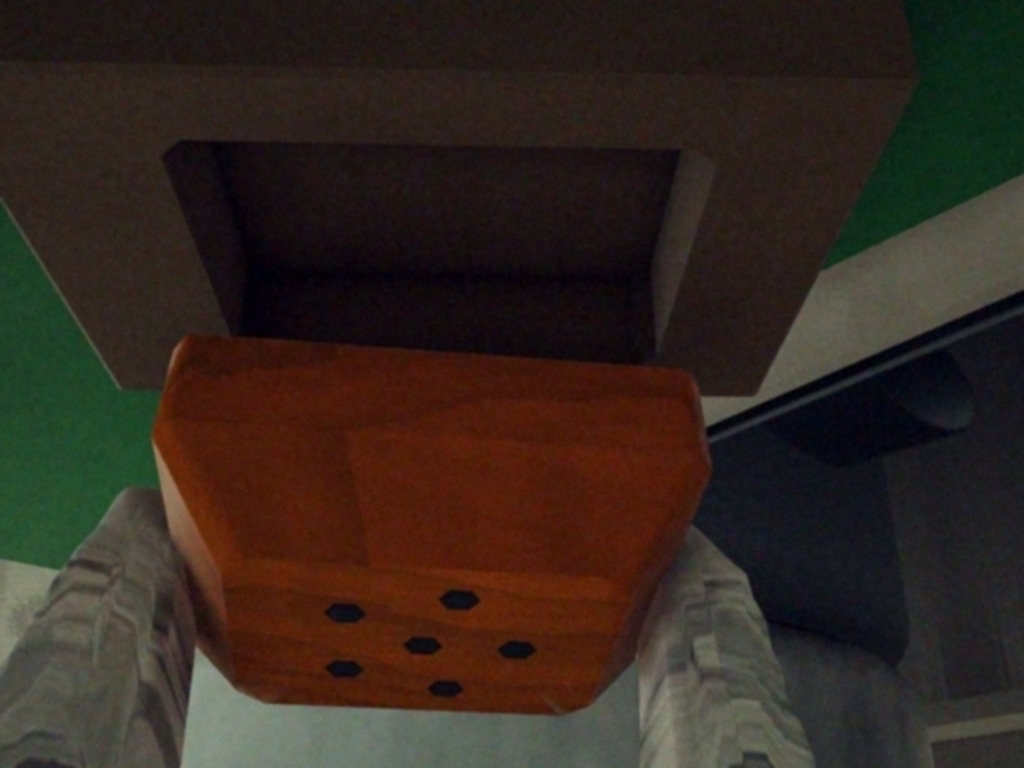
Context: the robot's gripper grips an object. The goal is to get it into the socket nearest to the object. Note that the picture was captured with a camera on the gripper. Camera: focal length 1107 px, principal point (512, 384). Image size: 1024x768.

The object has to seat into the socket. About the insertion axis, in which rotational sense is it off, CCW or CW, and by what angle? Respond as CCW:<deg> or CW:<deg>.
CW:5

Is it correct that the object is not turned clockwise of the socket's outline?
No

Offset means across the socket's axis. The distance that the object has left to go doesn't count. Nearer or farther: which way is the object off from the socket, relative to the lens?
Farther

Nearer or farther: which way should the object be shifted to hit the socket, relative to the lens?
Nearer

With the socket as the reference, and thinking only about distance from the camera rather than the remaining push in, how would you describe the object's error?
Further from the camera than the target

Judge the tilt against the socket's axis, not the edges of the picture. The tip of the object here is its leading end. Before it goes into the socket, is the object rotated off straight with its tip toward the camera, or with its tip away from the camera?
It's rotated with its tip away from the camera.

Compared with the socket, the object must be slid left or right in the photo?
Right

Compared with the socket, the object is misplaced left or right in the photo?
Left
